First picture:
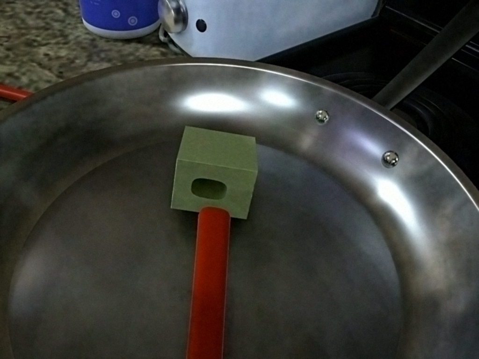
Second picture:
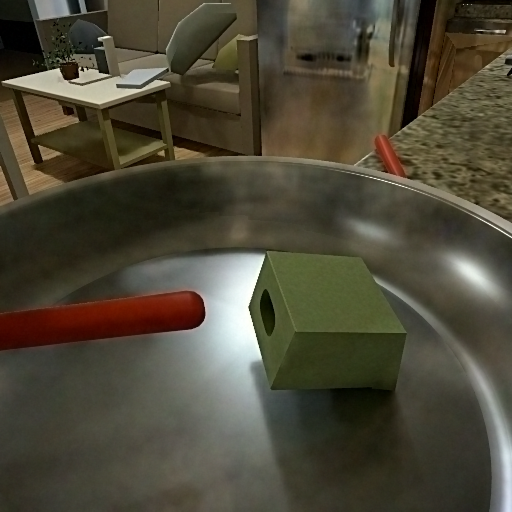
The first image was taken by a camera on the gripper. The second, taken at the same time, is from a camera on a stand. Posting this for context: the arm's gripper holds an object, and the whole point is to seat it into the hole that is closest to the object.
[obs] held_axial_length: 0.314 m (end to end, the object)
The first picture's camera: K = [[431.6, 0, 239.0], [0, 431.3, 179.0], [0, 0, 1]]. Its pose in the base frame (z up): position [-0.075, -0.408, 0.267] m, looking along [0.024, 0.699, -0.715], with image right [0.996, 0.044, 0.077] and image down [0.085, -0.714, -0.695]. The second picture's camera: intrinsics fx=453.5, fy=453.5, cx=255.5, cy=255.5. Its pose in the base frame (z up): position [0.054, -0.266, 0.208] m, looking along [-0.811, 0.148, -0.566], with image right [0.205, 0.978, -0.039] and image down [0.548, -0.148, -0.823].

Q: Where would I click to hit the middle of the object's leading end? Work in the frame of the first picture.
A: (214, 209)

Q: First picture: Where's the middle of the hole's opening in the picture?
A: (208, 189)

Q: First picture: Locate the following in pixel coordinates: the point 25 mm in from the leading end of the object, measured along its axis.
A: (212, 246)

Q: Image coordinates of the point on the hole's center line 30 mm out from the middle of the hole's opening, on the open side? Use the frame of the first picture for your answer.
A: (205, 219)

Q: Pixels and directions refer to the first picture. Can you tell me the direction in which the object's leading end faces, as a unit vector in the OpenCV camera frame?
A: [0.01, -0.66, 0.76]

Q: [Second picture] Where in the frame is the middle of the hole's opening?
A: (267, 312)

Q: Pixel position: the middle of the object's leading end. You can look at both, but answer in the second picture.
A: (204, 307)

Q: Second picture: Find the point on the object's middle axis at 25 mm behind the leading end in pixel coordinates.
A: (137, 315)

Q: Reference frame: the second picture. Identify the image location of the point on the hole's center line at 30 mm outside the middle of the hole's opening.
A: (196, 310)

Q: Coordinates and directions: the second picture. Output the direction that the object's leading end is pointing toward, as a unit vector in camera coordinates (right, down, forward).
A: [0.97, -0.09, 0.22]

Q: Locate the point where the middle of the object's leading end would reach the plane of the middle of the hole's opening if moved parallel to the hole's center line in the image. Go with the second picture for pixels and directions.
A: (273, 309)

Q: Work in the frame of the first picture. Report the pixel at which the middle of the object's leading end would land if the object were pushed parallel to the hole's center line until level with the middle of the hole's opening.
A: (217, 182)

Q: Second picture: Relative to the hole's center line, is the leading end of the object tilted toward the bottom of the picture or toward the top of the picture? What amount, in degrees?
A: 8° up

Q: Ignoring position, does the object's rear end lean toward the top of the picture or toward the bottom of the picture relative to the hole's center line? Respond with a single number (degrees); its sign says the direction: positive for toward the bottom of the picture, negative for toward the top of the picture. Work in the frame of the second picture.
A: 8

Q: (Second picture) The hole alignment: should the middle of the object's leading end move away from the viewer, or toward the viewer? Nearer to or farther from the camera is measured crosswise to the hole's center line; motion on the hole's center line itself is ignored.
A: Away

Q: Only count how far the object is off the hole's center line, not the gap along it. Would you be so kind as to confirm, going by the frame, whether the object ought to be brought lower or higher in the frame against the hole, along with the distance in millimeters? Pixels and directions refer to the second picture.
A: Lower, 1 mm

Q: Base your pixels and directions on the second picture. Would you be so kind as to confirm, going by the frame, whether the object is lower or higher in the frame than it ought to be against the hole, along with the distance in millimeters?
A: Higher, 1 mm

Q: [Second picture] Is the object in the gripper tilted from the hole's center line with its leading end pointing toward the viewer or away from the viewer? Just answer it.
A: Toward

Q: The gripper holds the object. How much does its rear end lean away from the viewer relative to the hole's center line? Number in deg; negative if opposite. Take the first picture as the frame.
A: 11

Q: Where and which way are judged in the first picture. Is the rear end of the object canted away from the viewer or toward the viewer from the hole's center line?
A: Away

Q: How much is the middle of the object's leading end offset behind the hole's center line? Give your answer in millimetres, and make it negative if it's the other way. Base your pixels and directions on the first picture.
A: -5

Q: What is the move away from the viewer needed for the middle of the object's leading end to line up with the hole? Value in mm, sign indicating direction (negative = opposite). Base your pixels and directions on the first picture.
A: 5
